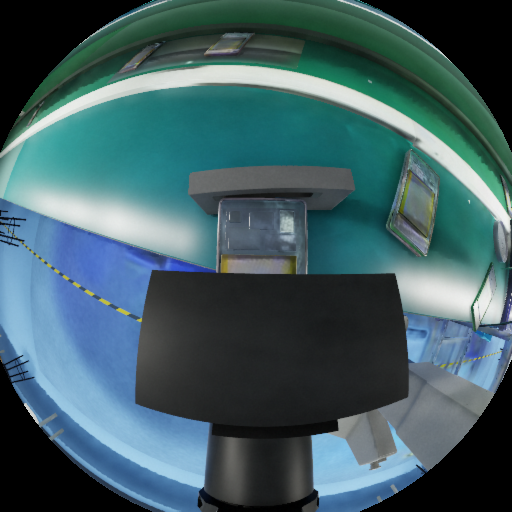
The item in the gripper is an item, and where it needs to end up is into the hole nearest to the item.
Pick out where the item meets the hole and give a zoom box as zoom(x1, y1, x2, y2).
zoom(130, 120, 340, 330)
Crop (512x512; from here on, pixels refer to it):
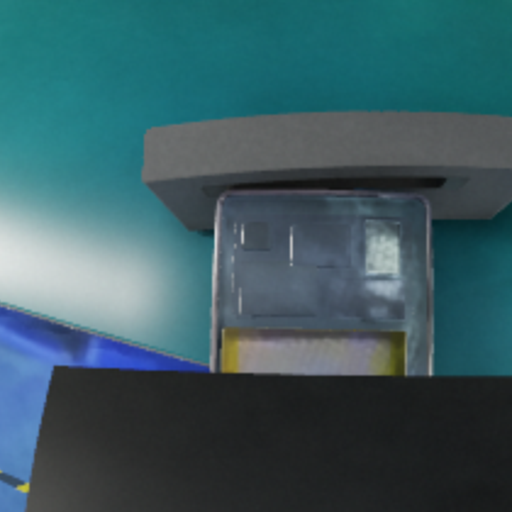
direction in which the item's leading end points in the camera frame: [0.02, -1.00, 0.03]
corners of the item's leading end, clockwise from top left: [222, 188], [426, 193], [422, 199], [226, 194]
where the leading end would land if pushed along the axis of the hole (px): [324, 185]
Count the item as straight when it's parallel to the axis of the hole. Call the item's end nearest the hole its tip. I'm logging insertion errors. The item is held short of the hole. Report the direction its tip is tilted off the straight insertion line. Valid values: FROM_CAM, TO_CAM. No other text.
TO_CAM
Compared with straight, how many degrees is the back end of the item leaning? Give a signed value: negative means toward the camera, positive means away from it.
+2°
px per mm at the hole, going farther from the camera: 1.0
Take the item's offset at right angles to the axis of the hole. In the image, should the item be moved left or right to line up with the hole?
Right
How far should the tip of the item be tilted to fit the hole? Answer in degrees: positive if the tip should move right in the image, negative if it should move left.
-4°
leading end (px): [324, 192]
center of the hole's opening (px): [337, 184]
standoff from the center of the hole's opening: 2.9 mm
